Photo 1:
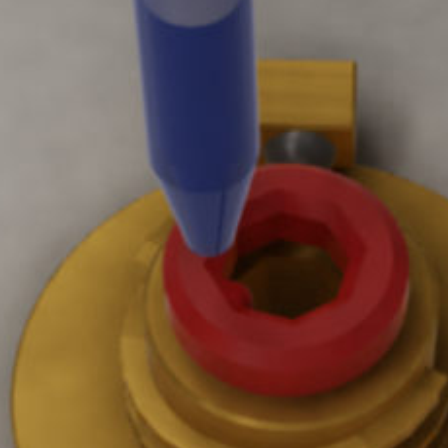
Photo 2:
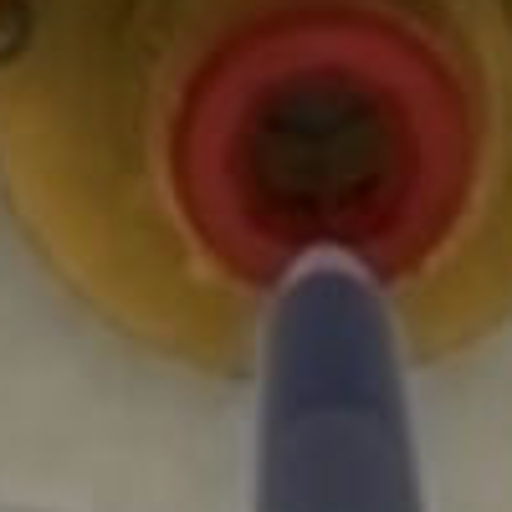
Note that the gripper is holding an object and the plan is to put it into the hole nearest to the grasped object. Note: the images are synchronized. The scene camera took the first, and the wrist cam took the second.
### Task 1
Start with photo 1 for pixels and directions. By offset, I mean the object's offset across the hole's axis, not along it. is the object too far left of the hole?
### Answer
yes
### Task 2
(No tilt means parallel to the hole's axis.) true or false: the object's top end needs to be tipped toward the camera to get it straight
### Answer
true
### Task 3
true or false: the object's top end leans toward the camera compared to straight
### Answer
false
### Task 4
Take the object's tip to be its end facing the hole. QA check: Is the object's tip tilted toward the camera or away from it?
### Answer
The tip is tilted 2° toward the camera.
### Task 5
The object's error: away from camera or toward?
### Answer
Toward the camera.
